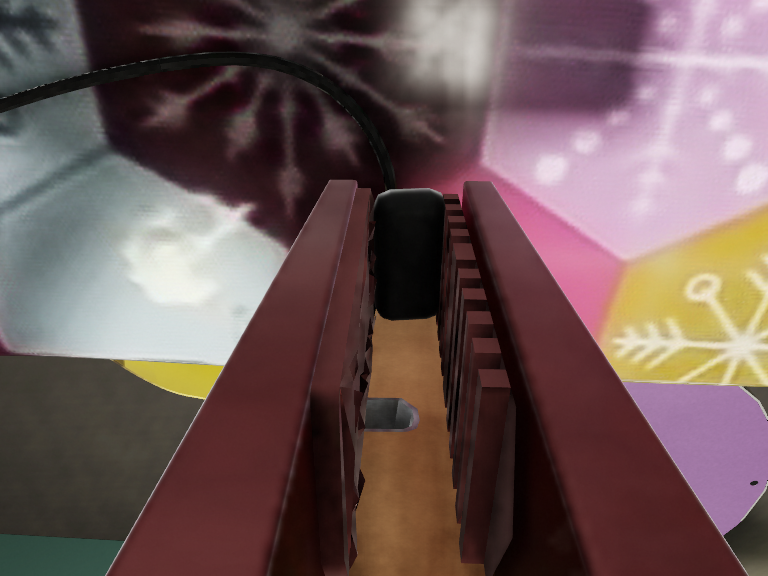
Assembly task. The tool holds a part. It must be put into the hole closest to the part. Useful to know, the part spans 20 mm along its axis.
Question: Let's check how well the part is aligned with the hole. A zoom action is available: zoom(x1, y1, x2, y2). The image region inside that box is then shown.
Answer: zoom(190, 90, 600, 500)
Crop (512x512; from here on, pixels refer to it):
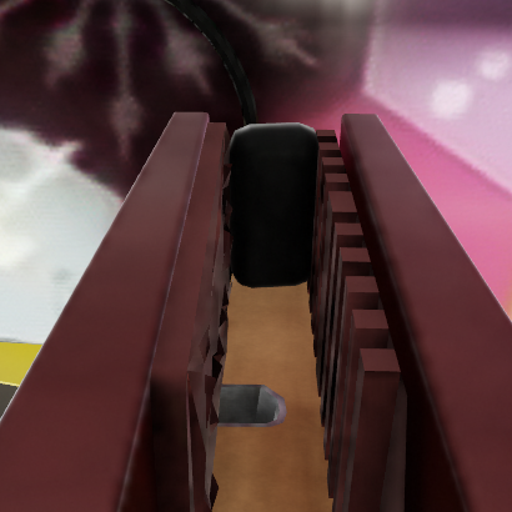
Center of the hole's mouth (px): (240, 404)
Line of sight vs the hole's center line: 45°
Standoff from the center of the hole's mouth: 21 mm

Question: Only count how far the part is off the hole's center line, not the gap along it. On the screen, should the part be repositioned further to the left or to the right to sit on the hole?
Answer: It should be repositioned further to the left.

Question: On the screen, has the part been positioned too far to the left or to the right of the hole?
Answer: It has been positioned too far to the right.
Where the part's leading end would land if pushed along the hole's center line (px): (252, 404)
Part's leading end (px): (271, 280)

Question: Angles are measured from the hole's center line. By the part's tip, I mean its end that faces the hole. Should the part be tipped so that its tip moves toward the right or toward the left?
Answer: Its tip should move toward the left.

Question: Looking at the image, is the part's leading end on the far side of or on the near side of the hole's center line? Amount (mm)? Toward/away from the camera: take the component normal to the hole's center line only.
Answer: 0 mm
